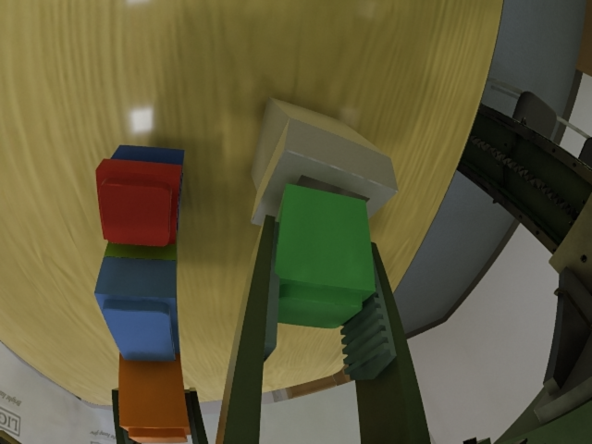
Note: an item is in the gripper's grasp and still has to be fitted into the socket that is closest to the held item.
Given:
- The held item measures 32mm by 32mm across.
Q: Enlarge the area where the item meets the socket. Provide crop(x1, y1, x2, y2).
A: crop(220, 50, 480, 310)
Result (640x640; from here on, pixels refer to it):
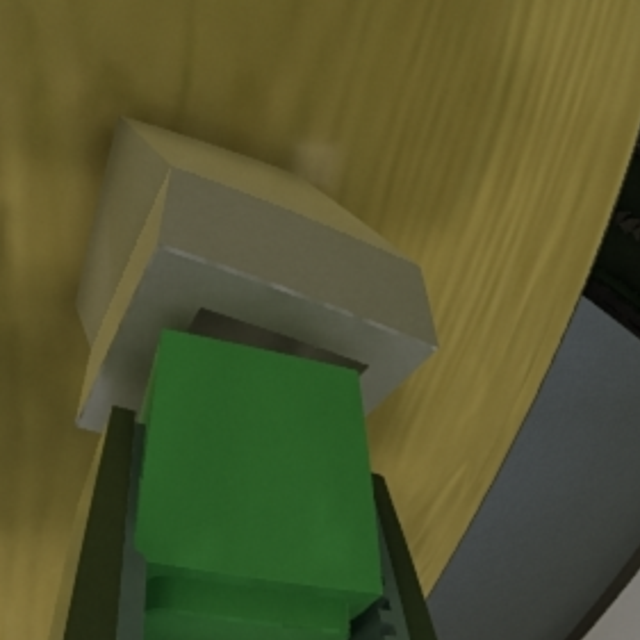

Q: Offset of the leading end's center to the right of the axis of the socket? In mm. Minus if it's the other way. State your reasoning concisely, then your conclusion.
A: Leading end at (236, 411), socket at (248, 389)
Gap along the axis ≈ 12.2 mm
Pushed straight in, it lands at (238, 357)
Its miss has a component of 11.2 px left
Scale that way ≈ 5.28 px/mm
Offset = 11.2 / 5.28 = 2.1 mm
Answer: -2.1

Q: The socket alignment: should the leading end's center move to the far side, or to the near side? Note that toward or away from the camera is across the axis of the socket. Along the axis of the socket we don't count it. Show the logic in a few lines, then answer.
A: Leading end at (236, 411), socket at (248, 389)
Gap along the axis ≈ 12.2 mm
Pushed straight in, it lands at (238, 357)
Its miss has a component of 31.3 px to the near side
Scale that way ≈ 3.3 px/mm
Offset = 31.3 / 3.3 = 9.5 mm
Answer: Far side

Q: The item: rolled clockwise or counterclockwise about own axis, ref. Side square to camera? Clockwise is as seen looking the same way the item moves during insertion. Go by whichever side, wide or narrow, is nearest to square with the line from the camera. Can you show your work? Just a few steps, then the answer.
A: Across its leading end, its midline runs from (145, 394) to (322, 428)
Square to the camera, that would run from (144, 409) to (328, 414)
So it's rolled about 15° clockwise
Answer: Clockwise

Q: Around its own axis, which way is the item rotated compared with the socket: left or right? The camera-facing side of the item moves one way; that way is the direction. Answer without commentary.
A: Left

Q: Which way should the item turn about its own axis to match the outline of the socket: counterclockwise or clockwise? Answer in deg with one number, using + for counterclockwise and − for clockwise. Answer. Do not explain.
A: -9

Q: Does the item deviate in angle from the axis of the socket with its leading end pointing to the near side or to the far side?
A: Far side

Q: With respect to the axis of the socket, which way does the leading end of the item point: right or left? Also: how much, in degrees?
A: 1° left

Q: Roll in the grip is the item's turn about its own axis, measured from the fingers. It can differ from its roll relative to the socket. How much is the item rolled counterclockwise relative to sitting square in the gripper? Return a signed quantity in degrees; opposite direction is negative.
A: 6
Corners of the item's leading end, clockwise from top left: (162, 327), (358, 369), (292, 477), (131, 447)
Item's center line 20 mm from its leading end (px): (233, 511)
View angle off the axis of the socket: 53°
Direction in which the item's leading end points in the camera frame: [0.07, -0.78, 0.62]
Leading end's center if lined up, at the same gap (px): (247, 442)
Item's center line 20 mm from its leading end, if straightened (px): (231, 516)
